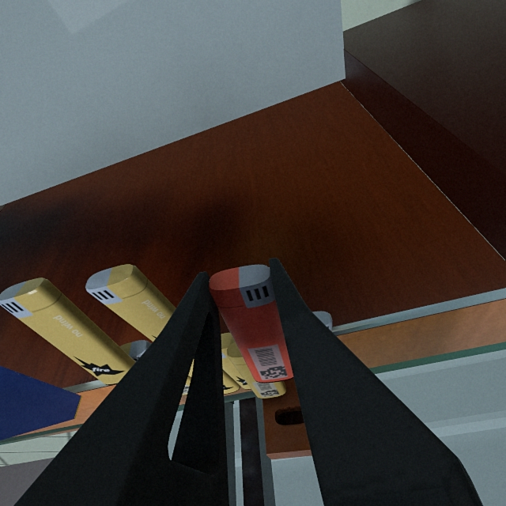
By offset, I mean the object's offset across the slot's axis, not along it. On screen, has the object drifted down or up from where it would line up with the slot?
Up
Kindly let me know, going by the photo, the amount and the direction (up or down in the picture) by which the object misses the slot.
Up, 3.4 mm
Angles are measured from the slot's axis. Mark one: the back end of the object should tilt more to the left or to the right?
right
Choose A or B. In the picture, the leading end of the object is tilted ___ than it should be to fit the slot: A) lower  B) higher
A
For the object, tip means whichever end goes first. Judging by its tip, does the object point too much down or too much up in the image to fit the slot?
down
